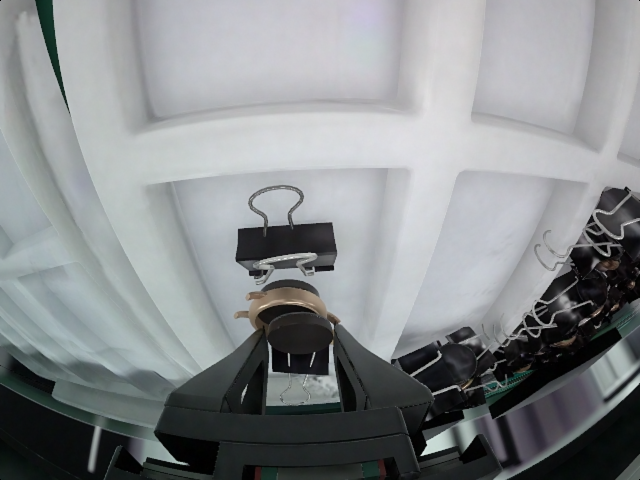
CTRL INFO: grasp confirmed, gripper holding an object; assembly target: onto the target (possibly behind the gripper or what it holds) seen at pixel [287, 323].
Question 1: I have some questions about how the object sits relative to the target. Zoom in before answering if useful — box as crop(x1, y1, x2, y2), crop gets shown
crop(210, 280, 370, 440)
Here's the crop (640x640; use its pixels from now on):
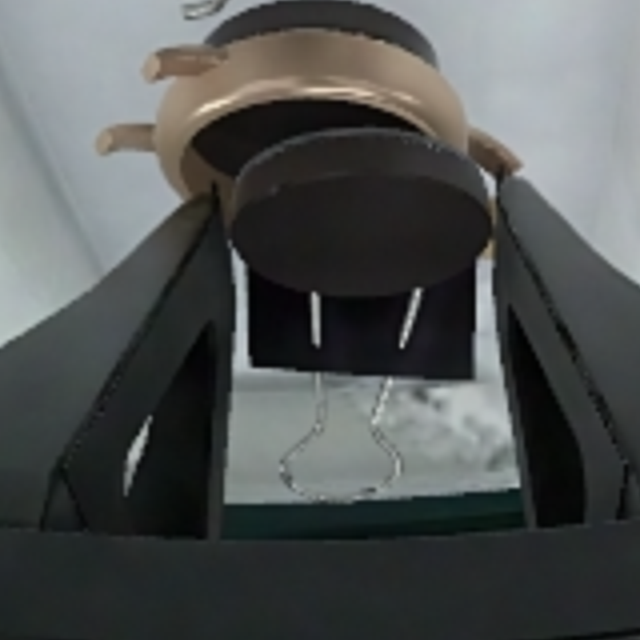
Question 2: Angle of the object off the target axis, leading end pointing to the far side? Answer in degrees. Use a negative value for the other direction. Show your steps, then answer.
If it were straight, the object would be seen about 58° from end-on
It's seen about 59° from end-on
Its back end leans 59 - 58 = 1° to the far side, so its leading end points to the near side
=> -1
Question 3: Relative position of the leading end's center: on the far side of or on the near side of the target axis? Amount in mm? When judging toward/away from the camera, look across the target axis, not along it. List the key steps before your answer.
Leading end at (360, 196), target at (311, 175)
Gap along the axis ≈ 0.5 mm
Pushed straight on, it lands at (360, 193)
Its miss has a component of 19.1 px to the far side
Scale that way ≈ 3.98 px/mm
Offset = 19.1 / 3.98 = 4.8 mm
=> Far side, 4.8 mm
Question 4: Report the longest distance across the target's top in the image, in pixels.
298 px
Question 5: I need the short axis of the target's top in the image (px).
161 px
